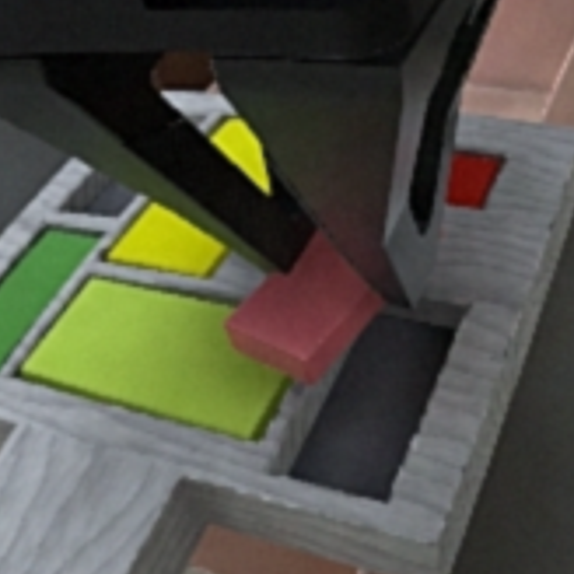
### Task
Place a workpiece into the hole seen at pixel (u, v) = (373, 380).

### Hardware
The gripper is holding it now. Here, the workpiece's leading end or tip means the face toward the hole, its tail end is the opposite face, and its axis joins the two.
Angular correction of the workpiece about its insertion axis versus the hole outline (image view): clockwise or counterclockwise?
counterclockwise
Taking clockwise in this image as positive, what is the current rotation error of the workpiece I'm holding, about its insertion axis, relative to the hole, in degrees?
+14°
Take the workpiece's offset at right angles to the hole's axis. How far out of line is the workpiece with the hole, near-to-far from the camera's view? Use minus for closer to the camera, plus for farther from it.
+19 mm
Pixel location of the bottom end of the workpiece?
(342, 291)
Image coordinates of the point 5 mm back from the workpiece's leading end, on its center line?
(337, 272)
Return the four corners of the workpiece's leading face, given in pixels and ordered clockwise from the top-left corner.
(367, 211), (445, 238), (312, 389), (231, 350)
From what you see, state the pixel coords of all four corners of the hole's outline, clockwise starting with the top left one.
(363, 282), (470, 301), (386, 502), (263, 470)
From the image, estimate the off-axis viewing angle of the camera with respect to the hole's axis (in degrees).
41°
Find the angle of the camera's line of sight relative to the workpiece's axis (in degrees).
47°
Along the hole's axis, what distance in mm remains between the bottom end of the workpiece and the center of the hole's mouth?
5 mm
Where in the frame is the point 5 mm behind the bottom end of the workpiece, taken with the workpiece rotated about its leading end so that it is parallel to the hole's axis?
(338, 271)
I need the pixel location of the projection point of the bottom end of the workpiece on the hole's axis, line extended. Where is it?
(369, 360)
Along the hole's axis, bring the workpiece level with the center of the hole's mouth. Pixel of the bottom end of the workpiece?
(346, 311)
